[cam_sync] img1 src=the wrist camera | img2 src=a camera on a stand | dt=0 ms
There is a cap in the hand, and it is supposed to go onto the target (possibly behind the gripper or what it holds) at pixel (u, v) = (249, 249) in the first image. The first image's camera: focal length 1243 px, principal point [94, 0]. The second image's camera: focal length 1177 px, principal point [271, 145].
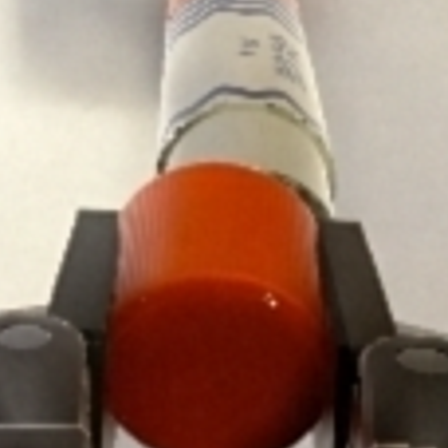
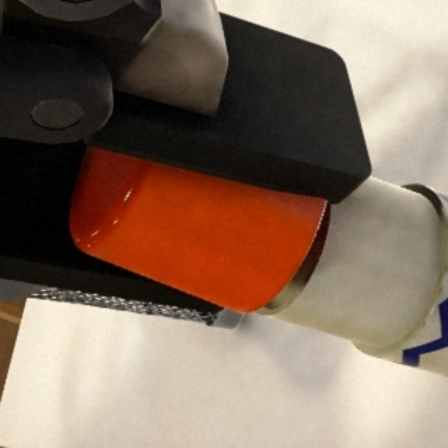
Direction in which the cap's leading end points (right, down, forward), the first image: [0.10, -0.39, 0.92]
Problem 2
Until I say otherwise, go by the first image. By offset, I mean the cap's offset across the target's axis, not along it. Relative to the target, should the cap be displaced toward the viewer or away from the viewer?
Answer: Away from the viewer
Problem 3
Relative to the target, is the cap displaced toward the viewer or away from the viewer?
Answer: Toward the viewer
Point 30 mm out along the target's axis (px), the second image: [89, 172]
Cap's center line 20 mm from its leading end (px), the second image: [144, 163]
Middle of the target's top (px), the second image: [283, 234]
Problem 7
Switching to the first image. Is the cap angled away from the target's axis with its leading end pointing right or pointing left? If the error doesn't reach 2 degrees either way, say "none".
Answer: none
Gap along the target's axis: 4.7 mm
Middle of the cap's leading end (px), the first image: [215, 253]
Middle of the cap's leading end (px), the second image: [273, 218]
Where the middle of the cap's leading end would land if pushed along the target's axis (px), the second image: [302, 227]
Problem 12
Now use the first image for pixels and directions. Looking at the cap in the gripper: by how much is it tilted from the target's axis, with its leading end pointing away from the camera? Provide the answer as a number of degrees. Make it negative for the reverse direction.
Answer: -5
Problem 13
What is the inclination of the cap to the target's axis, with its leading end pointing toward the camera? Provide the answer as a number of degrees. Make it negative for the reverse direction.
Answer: +5
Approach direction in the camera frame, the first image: [0.08, -0.31, 0.95]
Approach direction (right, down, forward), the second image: [0.84, 0.30, 0.45]
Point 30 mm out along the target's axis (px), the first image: [259, 386]
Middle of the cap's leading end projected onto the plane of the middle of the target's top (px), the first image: [215, 235]
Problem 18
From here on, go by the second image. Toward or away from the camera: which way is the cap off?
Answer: Toward the camera
